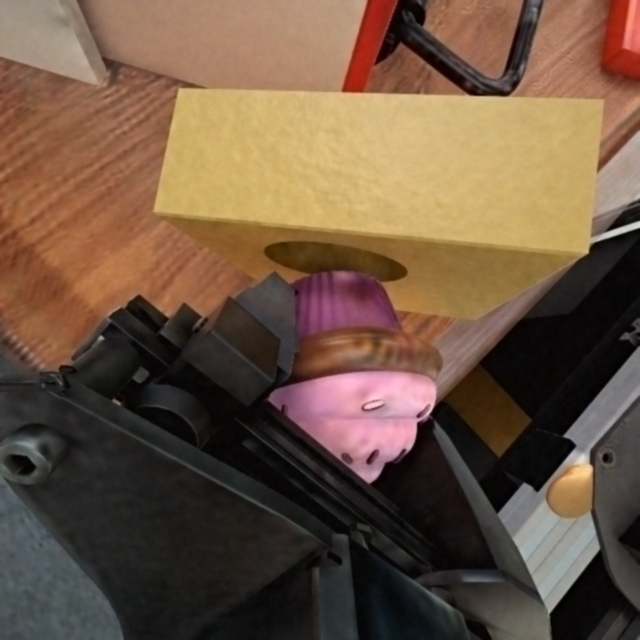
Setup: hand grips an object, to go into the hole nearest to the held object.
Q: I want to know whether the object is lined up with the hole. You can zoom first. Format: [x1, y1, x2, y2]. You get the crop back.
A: [100, 110, 480, 490]
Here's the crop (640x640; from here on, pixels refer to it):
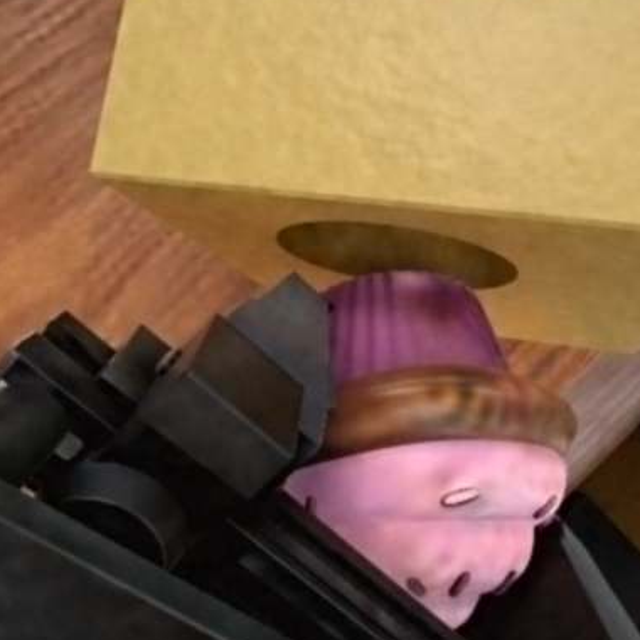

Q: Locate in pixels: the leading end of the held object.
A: (389, 309)

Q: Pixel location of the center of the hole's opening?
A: (395, 260)

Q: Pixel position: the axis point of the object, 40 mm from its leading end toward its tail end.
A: (412, 548)

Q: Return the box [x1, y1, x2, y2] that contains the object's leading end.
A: [299, 265, 478, 344]

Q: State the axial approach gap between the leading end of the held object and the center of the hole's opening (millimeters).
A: 7.2 mm

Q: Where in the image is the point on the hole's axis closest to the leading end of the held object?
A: (389, 303)

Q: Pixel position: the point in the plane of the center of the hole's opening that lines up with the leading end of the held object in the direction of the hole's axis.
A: (395, 269)

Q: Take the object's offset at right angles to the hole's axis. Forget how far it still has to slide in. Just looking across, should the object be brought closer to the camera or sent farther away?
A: closer

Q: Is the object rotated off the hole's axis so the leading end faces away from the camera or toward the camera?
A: Away

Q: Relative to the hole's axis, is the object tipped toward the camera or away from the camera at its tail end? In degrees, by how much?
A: Toward, 17°

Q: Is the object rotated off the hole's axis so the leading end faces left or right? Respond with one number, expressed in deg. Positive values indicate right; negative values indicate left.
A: -13

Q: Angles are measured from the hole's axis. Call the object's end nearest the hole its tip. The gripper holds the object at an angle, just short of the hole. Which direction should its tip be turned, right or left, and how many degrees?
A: Right, 13 degrees
